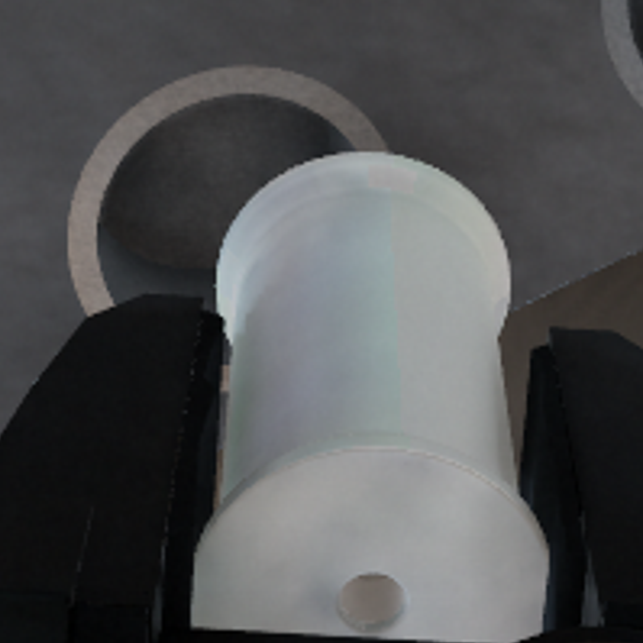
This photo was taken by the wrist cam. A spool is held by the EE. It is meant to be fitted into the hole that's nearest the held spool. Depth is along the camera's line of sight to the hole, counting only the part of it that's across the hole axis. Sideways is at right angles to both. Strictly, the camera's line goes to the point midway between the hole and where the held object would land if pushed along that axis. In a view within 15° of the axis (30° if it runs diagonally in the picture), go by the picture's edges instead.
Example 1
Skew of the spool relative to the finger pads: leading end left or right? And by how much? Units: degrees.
Left, 1°

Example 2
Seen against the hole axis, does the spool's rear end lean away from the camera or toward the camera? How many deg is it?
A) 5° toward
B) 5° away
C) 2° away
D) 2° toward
B

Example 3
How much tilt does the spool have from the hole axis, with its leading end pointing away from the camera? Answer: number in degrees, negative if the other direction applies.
-5

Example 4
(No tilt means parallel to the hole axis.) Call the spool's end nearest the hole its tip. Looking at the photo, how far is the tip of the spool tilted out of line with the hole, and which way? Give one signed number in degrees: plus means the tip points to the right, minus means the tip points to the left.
14°

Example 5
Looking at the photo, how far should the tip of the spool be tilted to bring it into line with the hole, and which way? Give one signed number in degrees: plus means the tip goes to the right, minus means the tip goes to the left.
-14°

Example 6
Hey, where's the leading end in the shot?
[363, 281]

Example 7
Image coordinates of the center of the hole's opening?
[238, 230]

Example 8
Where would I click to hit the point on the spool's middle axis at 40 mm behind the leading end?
[370, 538]

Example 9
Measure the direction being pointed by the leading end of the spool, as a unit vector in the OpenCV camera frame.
[-0.03, -0.32, 0.95]

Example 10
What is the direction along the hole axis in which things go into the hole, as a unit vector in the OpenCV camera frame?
[-0.21, -0.15, 0.96]

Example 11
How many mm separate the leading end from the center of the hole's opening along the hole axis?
18.7 mm

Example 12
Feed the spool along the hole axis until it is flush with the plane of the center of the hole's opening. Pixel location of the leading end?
[328, 217]
